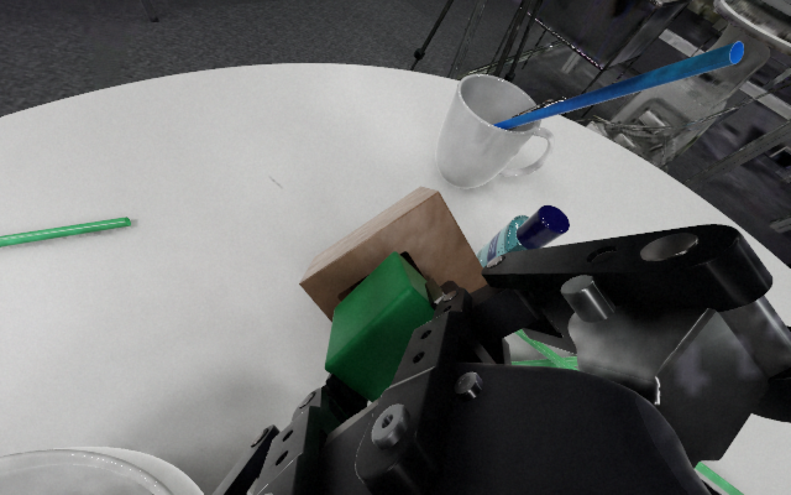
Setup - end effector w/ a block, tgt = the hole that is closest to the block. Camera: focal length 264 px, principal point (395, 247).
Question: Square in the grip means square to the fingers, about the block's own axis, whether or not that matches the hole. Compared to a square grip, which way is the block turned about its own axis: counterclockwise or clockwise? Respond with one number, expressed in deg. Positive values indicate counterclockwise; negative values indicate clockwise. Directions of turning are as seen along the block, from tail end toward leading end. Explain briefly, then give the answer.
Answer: Across its leading end, its midline runs from (364, 332) to (423, 277)
Square in the fingers, that would run from (360, 329) to (426, 280)
So it's rolled about 7° counterclockwise
=> 7
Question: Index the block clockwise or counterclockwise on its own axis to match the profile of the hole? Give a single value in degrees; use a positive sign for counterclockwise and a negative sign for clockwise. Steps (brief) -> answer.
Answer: Across its leading end, its midline runs from (364, 332) to (423, 277)
Matched to the hole, that would run from (359, 327) to (428, 282)
So it's rolled about 11° counterclockwise
=> -11
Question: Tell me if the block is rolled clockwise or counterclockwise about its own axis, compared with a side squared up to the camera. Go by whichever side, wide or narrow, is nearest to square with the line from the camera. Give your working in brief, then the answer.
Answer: Across its leading end, its midline runs from (364, 332) to (423, 277)
Square to the camera, that would run from (352, 316) to (433, 294)
So it's rolled about 31° counterclockwise
=> counterclockwise
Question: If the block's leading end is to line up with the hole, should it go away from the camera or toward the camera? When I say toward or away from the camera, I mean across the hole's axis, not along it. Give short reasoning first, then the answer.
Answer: Leading end at (393, 305), hole at (393, 304)
Gap along the axis ≈ 7.4 mm
Pushed straight in, it lands at (392, 299)
Its miss has a component of 4.5 px toward the camera
Scale that way ≈ 1.44 px/mm
Offset = 4.5 / 1.44 = 3.1 mm
=> away
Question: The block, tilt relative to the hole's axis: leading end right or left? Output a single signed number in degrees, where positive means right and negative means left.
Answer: -1
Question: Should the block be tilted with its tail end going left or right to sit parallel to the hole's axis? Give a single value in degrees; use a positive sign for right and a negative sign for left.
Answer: -1
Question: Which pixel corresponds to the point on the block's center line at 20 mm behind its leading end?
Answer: (398, 324)
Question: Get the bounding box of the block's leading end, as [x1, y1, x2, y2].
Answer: [333, 249, 450, 355]
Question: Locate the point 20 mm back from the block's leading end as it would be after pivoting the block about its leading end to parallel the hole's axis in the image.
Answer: (397, 323)
